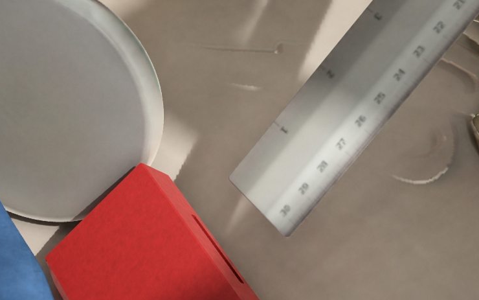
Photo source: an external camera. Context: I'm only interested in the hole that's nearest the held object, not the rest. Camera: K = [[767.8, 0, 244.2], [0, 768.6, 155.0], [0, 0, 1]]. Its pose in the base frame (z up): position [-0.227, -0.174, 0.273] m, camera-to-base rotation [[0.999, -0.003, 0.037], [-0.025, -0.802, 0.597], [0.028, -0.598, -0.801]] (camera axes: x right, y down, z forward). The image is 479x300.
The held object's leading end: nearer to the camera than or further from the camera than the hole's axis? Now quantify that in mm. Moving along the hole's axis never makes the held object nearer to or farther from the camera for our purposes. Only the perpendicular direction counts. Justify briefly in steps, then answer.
Leading end at (256, 208), hole at (216, 248)
Gap along the axis ≈ 21.0 mm
Pushed straight in, it lands at (214, 247)
Its miss has a component of 1.6 px nearer to the camera
Scale that way ≈ 0.7 px/mm
Offset = 1.6 / 0.7 = 2.3 mm
Answer: 2.3 mm nearer

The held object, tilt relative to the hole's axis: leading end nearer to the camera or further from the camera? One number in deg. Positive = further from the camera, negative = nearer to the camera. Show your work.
If it were straight, the held object would be seen about 80° from end-on
It's seen about 79° from end-on
Its rear end leans 80 - 79 = 1° nearer to the camera, so its leading end points further from the camera
Answer: 1

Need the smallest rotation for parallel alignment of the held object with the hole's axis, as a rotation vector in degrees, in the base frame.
[1, 5, -5]

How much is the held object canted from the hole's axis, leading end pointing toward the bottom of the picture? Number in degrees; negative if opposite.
7

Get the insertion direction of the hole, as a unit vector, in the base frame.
[-0.71, -0.45, -0.54]

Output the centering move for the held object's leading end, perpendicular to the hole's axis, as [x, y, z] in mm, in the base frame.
[0.8, 1.1, -1.9]

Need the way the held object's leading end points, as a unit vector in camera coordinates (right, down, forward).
[-0.63, 0.77, 0.15]
